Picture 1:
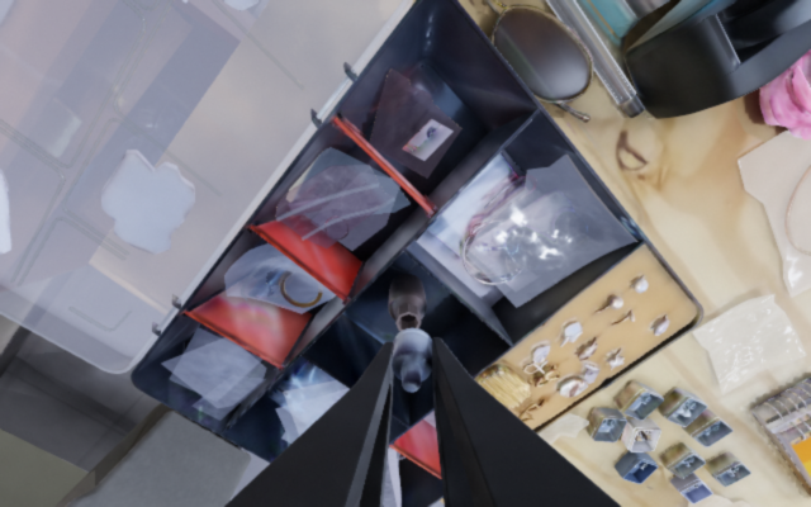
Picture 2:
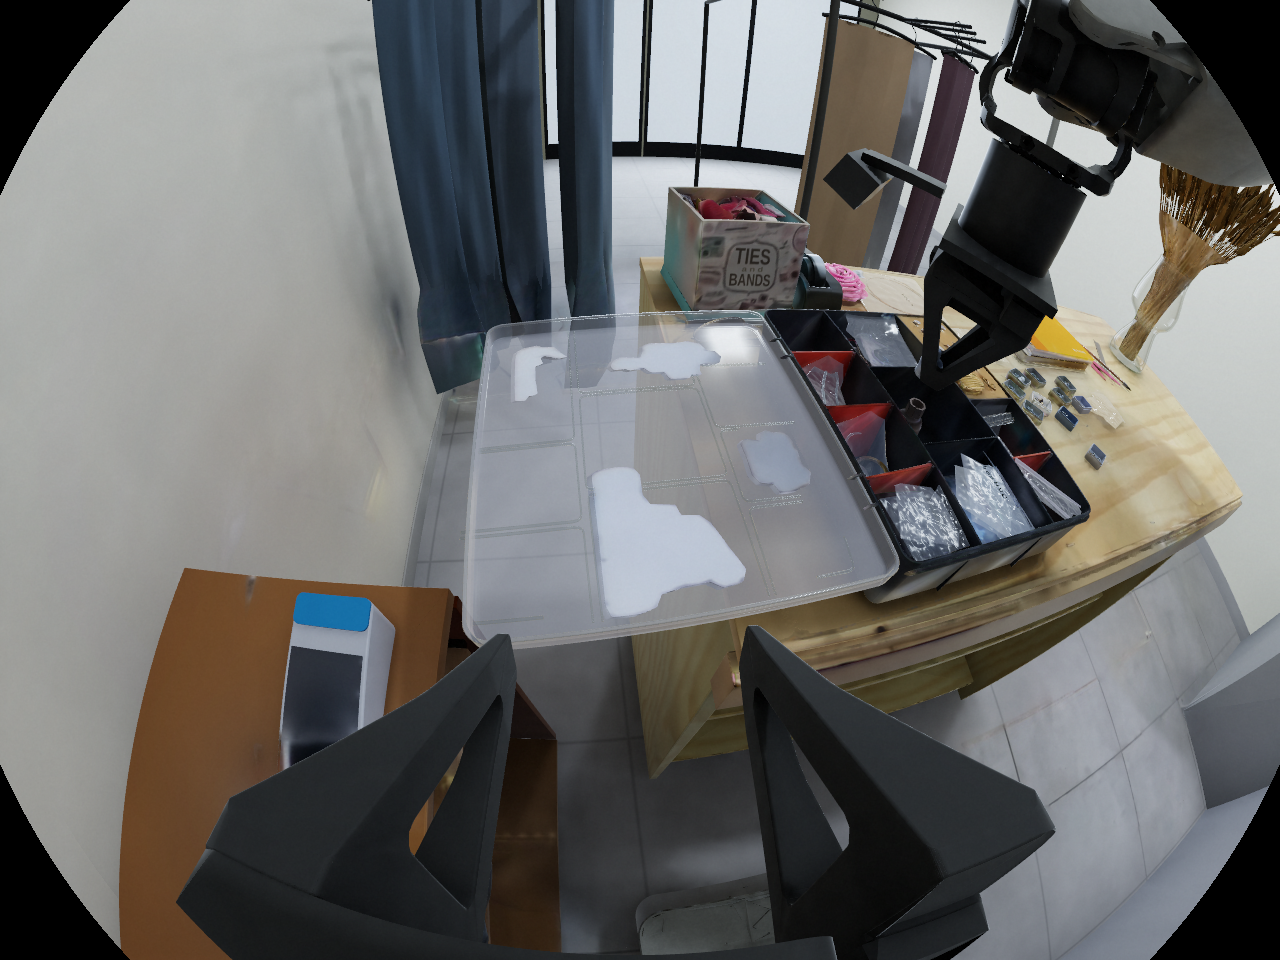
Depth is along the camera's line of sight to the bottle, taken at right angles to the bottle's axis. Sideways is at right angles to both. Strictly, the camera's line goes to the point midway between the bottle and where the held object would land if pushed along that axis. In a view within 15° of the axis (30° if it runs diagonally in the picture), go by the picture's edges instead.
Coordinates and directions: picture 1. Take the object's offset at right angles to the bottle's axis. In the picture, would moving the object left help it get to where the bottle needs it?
Yes
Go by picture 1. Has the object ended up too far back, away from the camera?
No
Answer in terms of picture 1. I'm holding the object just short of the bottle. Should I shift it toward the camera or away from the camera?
I should shift it away from the camera.
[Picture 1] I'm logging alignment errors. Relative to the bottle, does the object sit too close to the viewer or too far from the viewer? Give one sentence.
It sits too close to the viewer.
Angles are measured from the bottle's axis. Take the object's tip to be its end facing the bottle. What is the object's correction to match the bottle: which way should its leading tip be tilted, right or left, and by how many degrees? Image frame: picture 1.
Left, 4 degrees
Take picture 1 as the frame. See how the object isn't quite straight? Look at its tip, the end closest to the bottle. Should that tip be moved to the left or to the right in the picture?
Left
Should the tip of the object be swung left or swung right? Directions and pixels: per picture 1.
It should be swung left.
